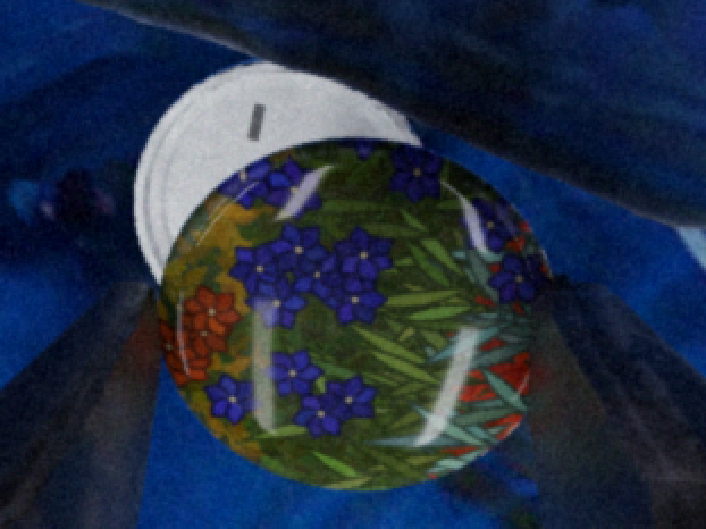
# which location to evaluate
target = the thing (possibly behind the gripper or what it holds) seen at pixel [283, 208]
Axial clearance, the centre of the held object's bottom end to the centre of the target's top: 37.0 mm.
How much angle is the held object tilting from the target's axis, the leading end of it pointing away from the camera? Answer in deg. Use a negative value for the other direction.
-10
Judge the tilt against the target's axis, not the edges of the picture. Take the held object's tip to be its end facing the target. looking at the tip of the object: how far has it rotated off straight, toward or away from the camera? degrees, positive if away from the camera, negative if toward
-10°
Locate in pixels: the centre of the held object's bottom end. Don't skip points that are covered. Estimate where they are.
(356, 314)
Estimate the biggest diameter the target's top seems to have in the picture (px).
305 px
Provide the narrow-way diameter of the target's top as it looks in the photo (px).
290 px
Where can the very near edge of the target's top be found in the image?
(300, 59)
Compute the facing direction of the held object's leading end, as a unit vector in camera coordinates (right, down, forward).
[0.04, -0.32, 0.95]
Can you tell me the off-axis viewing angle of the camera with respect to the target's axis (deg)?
18°
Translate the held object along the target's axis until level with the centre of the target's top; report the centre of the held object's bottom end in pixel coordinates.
(359, 209)
